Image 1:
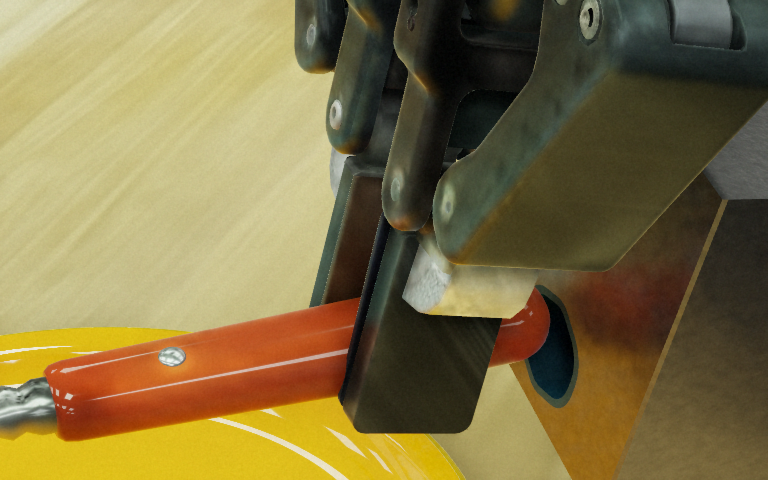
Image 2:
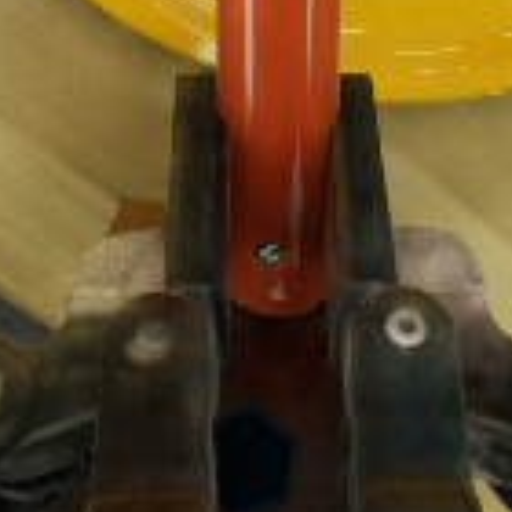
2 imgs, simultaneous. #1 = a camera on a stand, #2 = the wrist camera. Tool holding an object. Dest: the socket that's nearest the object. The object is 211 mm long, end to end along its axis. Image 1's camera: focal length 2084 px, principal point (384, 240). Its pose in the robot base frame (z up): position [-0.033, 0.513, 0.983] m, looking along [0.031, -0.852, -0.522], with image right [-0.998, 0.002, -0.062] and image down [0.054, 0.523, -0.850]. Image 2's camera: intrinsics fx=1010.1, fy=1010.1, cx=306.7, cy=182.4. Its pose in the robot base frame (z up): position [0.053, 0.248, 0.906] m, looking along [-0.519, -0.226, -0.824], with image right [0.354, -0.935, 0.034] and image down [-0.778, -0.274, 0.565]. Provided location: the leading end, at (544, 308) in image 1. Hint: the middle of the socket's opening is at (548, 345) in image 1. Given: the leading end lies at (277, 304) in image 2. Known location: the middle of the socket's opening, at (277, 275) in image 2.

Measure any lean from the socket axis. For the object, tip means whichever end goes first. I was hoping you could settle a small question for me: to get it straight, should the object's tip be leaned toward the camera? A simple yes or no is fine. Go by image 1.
No
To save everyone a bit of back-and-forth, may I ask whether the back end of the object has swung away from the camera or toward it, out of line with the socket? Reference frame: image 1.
Away
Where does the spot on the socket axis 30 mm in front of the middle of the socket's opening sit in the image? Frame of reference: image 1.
(391, 353)
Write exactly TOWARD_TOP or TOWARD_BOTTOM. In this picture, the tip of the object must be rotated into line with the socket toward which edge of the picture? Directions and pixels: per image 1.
TOWARD_BOTTOM
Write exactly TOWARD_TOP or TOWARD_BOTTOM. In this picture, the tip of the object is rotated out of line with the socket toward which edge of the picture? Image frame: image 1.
TOWARD_TOP
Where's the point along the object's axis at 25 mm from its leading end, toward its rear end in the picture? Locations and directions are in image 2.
(276, 183)
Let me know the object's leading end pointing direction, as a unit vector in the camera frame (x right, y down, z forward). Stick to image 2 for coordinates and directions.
[-0.02, 0.78, 0.62]
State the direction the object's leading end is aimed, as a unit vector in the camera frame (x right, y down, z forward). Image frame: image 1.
[0.94, -0.17, 0.30]
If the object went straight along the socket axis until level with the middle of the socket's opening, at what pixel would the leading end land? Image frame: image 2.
(277, 313)
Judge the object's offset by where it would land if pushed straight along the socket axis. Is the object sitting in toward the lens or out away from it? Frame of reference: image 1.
in
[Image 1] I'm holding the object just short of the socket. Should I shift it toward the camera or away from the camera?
I should shift it away from the camera.
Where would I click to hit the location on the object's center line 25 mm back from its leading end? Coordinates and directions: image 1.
(409, 335)
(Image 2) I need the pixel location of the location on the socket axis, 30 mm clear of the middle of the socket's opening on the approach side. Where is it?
(275, 153)
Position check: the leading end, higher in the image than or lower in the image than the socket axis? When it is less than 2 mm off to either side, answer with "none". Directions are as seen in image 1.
higher
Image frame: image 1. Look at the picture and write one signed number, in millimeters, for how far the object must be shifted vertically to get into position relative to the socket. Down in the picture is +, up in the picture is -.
+6.5 mm
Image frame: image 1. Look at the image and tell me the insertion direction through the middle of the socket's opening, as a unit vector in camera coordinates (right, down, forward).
[0.92, -0.02, 0.39]
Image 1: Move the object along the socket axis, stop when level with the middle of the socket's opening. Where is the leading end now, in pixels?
(557, 308)
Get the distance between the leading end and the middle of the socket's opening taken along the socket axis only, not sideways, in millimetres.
2.6
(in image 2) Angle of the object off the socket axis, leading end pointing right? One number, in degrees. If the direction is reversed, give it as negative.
-1
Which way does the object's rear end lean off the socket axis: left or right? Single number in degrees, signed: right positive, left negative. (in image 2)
1
